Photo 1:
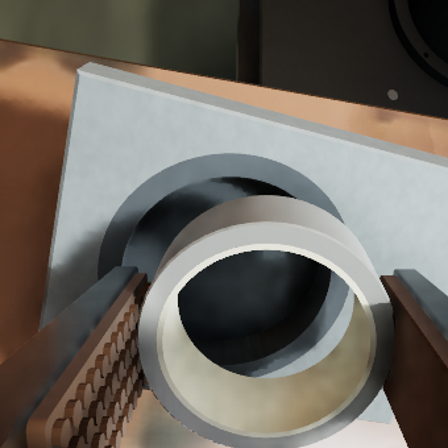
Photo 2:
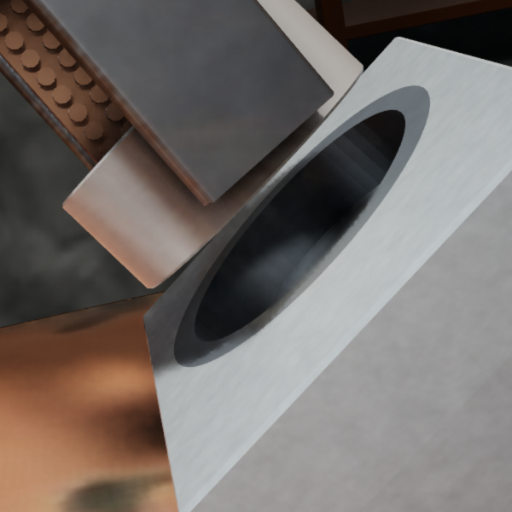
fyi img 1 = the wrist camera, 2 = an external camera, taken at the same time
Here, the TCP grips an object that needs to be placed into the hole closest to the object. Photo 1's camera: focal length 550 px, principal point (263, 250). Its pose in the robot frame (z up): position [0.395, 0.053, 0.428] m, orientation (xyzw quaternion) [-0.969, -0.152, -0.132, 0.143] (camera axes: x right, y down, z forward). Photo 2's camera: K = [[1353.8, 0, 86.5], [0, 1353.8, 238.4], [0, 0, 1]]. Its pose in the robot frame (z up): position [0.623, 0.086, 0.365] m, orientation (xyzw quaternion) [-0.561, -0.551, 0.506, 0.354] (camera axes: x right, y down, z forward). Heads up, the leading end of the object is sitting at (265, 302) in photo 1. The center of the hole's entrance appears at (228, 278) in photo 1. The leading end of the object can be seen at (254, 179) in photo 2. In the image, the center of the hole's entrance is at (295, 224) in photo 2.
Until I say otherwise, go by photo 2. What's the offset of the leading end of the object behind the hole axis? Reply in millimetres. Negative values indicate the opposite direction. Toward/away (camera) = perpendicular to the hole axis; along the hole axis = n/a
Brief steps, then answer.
Photo 2: leading end at (254, 179), hole at (295, 224)
Photo 1: leading end at (265, 302), hole at (228, 278)
Let g be the gap along the axis, d the offset away from photo 2's camera, and s the offset downward in photo 2
s ≈ -1.1 mm
In photo 2 it looks 9.0 mm out along the axis: 0.97 g + 0.25 d = 9.0
In photo 1 it looks 6.7 mm across the axis (right is positive): -0.94 d - 0.34 s = 6.7
Solving: g = 11.0 mm, d = -6.7 mm
=> -6.7
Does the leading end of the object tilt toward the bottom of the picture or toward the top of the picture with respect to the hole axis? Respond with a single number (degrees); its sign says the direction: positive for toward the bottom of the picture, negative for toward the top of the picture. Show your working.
Leading end at (254, 179)
10 mm back along its center line: (206, 133)
If it were straight, that would be at (205, 135)
The difference has a component of 2.8 px toward the top of the picture
At about 6.75 px/mm, that's 2.8 / 6.75 = 0.4 mm
Its tail end leans asin(0.4 / 10) = 2° that way, so its leading end points toward the bottom of the picture
=> 2
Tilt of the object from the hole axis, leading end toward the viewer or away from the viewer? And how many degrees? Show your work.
If it were straight, the object would be seen about 78° from end-on
It's seen about 86° from end-on
Its tail end leans 86 - 78 = 8° away from the viewer, so its leading end points toward the viewer
=> Toward, 8 degrees
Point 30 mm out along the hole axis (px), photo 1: (241, 355)
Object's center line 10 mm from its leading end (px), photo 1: (266, 325)
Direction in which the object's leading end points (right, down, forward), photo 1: [0.00, -0.34, 0.94]
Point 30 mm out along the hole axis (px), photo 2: (151, 98)
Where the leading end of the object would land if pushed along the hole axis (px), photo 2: (308, 226)
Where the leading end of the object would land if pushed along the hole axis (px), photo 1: (259, 278)
